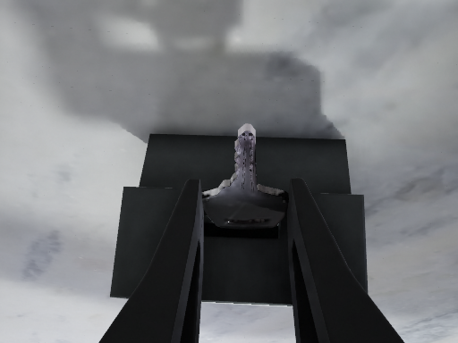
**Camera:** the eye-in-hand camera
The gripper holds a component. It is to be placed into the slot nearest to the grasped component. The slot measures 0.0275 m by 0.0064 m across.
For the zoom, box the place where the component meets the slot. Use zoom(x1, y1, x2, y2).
zoom(130, 90, 330, 290)
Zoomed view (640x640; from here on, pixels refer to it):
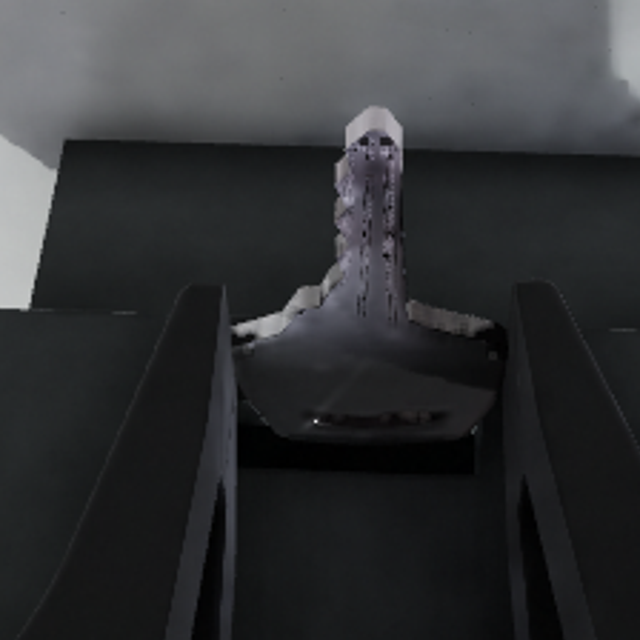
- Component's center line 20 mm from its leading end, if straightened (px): (365, 389)
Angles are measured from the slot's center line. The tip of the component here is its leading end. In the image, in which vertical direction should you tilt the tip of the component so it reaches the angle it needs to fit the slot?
Up
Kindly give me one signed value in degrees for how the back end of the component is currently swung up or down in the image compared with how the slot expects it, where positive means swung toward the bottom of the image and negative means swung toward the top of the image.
-17°
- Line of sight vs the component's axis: 28 deg
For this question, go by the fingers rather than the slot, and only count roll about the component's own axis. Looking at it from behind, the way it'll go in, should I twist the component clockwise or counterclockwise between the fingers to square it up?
counterclockwise
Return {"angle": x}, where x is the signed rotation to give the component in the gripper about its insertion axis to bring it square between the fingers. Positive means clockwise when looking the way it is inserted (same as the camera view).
{"angle": -2}
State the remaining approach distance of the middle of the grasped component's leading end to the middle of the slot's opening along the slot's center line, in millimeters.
Unclear from nearly end-on: roughly 0 to 12 mm. A side view would settle it.
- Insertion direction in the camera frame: [0.05, 0.30, 0.95]
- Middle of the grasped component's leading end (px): (368, 435)
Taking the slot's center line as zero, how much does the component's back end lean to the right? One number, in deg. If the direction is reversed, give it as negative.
2
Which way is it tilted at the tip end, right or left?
left
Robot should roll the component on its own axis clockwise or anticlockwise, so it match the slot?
clockwise
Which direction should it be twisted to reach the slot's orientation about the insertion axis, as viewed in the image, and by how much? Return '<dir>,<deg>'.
clockwise,2
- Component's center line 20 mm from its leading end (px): (371, 322)
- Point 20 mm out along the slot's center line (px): (327, 393)
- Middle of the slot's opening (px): (336, 437)
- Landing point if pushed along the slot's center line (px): (369, 438)
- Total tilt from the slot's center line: 17 deg
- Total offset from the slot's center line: 3.1 mm
